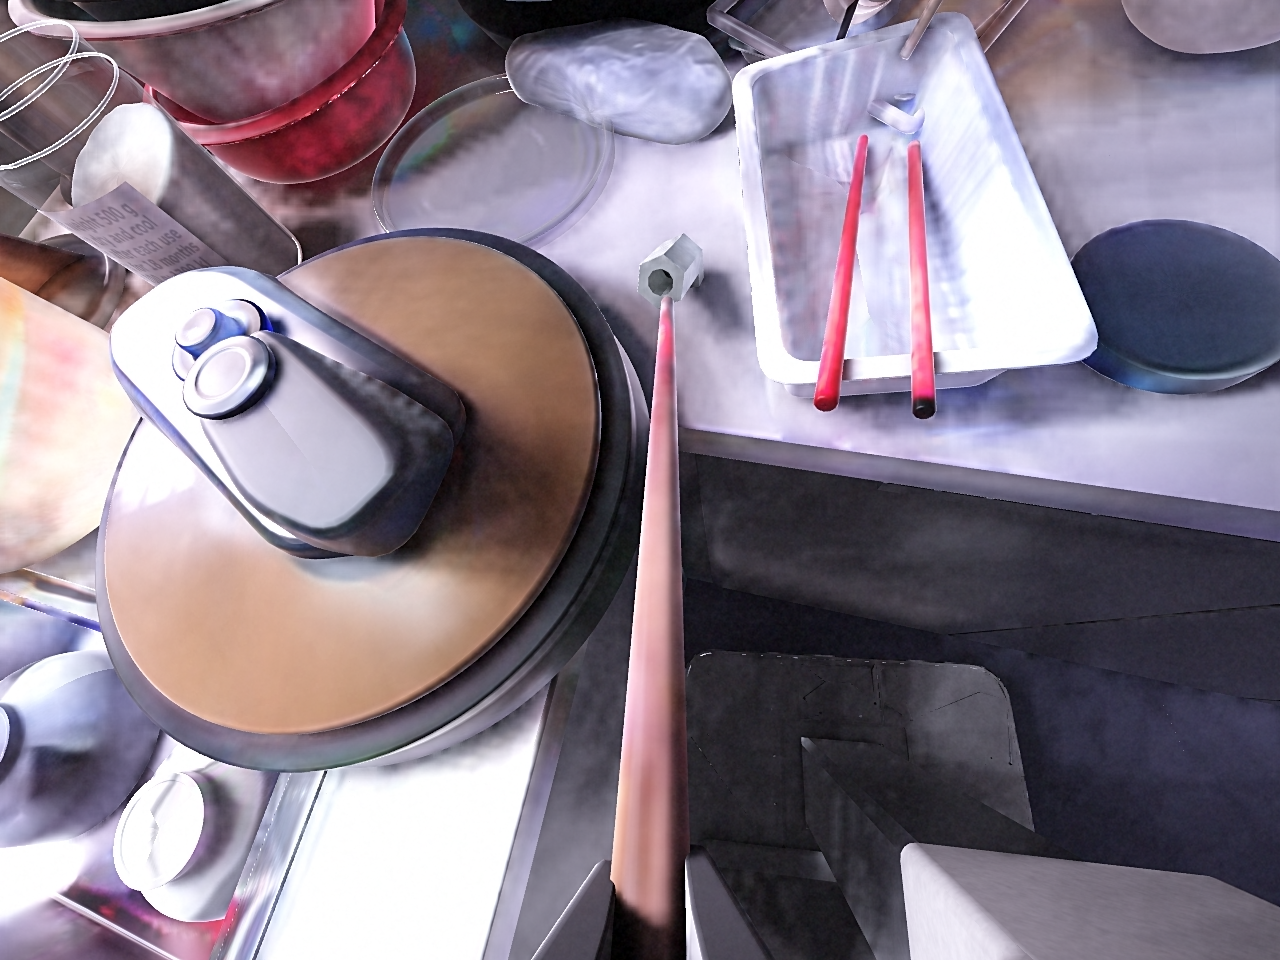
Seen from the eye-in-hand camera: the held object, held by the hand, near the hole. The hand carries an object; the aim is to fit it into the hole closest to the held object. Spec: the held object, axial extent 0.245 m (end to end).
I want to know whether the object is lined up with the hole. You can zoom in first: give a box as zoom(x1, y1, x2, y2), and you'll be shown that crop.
zoom(610, 250, 720, 360)
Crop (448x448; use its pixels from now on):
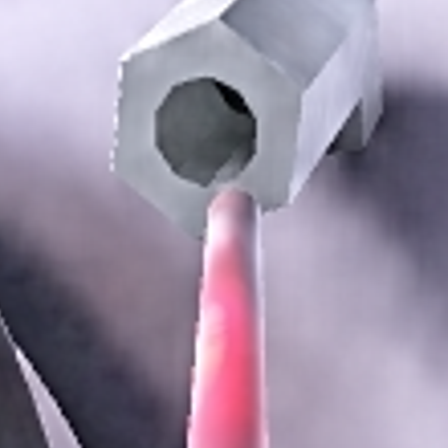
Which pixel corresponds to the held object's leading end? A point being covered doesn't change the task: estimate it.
(234, 212)
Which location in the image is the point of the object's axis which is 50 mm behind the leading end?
(229, 377)
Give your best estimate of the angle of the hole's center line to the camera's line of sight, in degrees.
20°
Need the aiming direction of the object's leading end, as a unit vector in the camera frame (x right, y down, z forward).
[0.05, -0.62, 0.78]
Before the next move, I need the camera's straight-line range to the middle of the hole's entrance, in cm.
25.4 cm
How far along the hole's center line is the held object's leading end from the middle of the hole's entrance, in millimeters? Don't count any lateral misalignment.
2.2 mm
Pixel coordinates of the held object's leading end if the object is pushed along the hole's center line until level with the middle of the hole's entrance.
(238, 207)
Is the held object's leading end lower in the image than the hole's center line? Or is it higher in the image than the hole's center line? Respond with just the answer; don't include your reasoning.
Lower
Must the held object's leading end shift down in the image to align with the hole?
No
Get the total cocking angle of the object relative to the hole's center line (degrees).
12°
